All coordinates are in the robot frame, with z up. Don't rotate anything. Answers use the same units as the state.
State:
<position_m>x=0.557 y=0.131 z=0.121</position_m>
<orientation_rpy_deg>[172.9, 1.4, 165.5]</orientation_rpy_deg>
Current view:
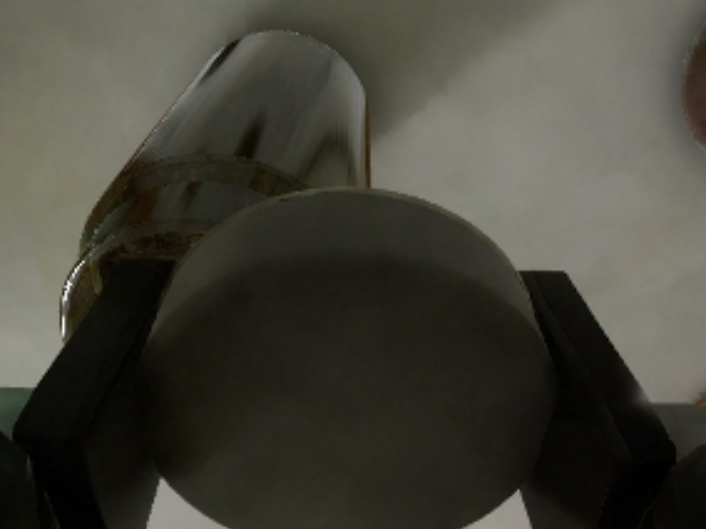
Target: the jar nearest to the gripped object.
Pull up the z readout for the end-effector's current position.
0.121 m
